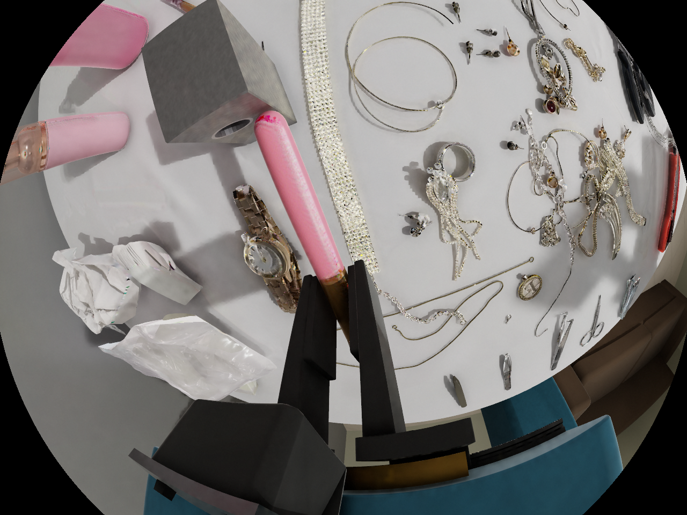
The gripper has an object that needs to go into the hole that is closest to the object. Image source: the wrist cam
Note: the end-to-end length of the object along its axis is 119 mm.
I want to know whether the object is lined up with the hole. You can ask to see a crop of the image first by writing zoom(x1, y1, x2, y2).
zoom(170, 30, 370, 230)
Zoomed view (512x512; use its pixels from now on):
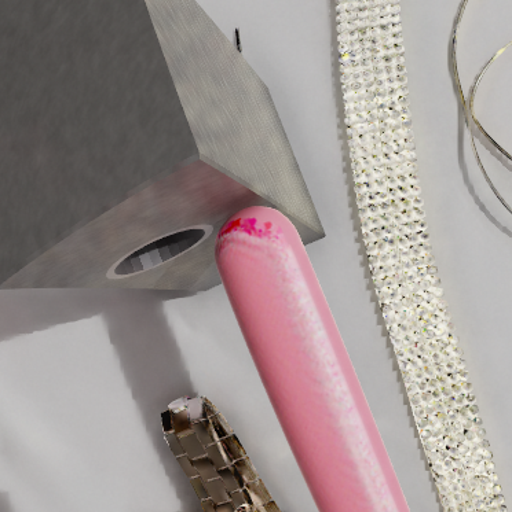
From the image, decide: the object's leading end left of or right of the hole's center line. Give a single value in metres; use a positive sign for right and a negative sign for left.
0.014
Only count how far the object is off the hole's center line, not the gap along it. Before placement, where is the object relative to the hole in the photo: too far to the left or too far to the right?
It's too far to the right.
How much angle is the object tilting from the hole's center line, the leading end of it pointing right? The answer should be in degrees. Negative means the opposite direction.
-1
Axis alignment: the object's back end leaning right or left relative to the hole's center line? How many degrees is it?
1° right
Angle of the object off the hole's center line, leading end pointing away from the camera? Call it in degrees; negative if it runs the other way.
2
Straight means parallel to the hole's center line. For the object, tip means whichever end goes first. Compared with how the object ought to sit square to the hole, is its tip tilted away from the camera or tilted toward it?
Away from the camera
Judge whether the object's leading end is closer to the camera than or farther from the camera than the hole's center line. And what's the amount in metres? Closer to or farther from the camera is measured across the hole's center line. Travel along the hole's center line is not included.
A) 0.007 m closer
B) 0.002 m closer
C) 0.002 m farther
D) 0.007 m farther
A
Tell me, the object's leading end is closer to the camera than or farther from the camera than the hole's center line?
closer
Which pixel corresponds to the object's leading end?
[241, 211]
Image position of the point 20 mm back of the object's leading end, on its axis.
[289, 328]
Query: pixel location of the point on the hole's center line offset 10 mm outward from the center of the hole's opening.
[180, 306]
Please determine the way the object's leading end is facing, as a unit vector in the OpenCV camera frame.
[-0.35, -0.86, -0.37]
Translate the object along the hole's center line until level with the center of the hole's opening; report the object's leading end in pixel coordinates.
[239, 206]
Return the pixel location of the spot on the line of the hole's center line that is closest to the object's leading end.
[161, 256]
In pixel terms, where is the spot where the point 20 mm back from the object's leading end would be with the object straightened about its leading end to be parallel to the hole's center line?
[287, 329]
